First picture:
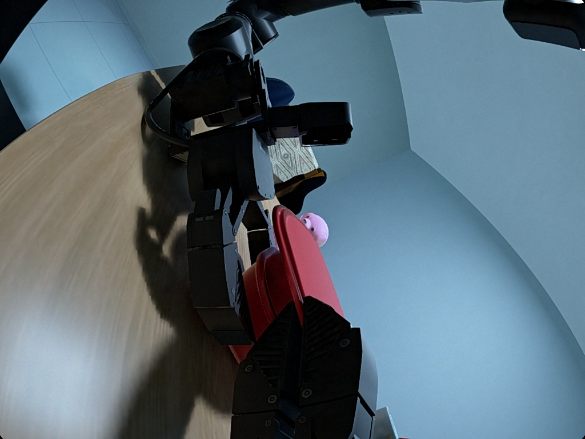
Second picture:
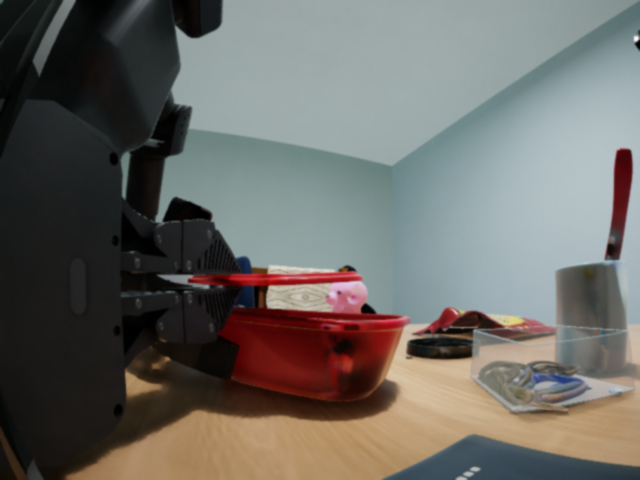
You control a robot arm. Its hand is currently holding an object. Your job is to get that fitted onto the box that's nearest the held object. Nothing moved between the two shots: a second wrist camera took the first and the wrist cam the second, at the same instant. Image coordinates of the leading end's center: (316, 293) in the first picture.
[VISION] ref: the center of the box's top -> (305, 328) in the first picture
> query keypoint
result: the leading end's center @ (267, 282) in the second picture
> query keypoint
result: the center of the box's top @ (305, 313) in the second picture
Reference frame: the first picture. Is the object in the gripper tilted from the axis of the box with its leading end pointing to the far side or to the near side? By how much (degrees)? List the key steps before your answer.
If it were straight, the object would be seen about 82° from end-on
It's seen about 76° from end-on
Its tail end leans 82 - 76 = 6° to the near side, so its leading end points to the far side
Final answer: far side, 6°

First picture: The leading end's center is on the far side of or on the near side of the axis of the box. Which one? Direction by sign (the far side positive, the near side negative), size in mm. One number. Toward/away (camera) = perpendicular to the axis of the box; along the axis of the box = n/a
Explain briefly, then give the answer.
The first picture: leading end at (316, 293), box at (305, 328)
The second picture: leading end at (267, 282), box at (305, 313)
Let g be the gap along the axis, d the offset away from the first picture's camera, and s the offset downward in the first picture
s ≈ -26.4 mm
In the first picture it looks 18.5 mm out along the axis: 0.98 g + 0.22 d + 0.01 s = 18.5
In the second picture it looks -32.5 mm across the axis (right is positive): 0.71 d + 0.71 s = -32.5
Solving: g = 23.5 mm, d = -19.4 mm
Final answer: -19.4

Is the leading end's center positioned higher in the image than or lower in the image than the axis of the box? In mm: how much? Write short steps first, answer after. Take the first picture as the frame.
Leading end at (316, 293), box at (305, 328)
Gap along the axis ≈ 23.6 mm
Pushed straight on, it lands at (290, 302)
Its miss has a component of 29.4 px toward the top of the picture
Scale that way ≈ 1.11 px/mm
Offset = 29.4 / 1.11 = 26.5 mm
Final answer: higher, 26.5 mm
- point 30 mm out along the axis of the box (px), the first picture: (336, 317)
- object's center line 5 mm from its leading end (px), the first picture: (321, 290)
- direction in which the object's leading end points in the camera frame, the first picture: [-0.88, 0.42, 0.22]
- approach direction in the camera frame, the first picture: [-0.91, 0.39, 0.11]
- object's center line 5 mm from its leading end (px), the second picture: (267, 276)
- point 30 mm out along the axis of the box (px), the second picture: (307, 276)
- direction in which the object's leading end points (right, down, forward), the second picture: [0.03, 0.99, -0.11]
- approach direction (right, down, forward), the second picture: [-0.04, 0.98, -0.20]
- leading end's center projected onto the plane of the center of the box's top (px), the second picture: (266, 310)
